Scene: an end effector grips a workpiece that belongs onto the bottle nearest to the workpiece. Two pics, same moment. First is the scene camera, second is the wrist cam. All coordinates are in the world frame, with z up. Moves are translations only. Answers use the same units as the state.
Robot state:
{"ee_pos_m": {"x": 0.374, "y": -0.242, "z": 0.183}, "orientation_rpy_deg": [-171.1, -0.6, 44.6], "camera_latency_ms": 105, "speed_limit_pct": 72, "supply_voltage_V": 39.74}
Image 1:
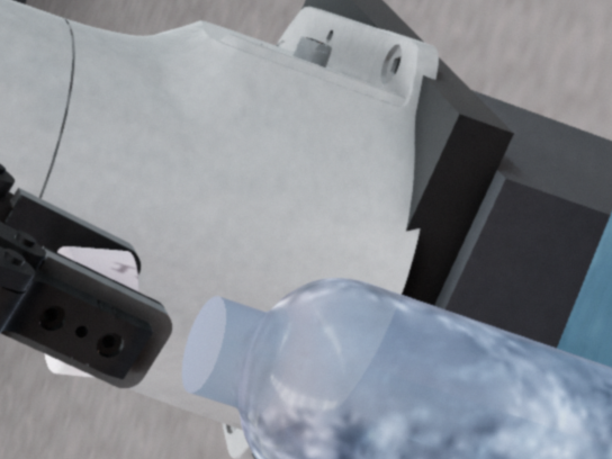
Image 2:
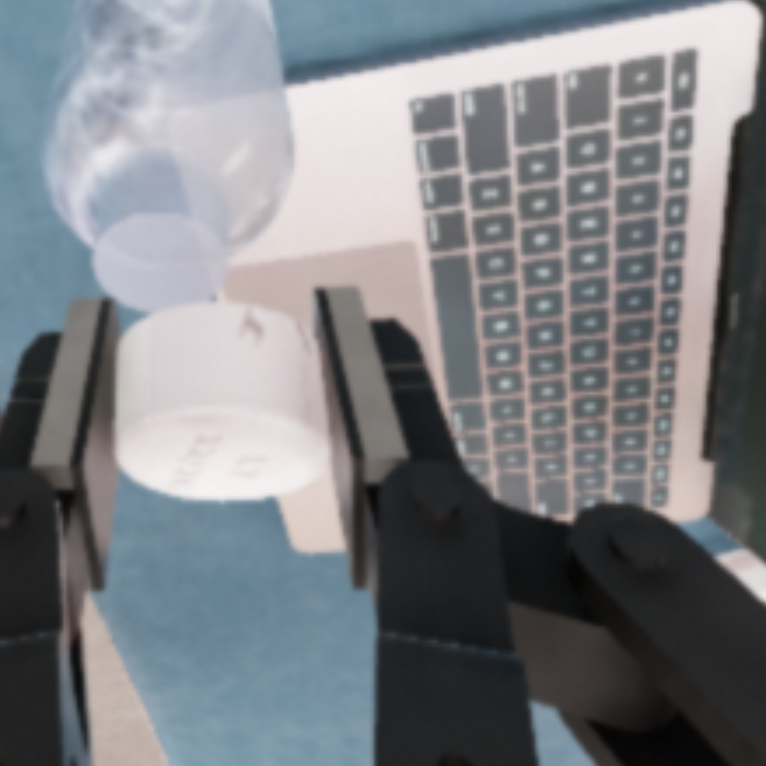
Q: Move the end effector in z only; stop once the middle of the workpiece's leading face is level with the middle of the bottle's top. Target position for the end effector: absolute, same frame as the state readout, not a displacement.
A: {"x": 0.374, "y": -0.242, "z": 0.156}
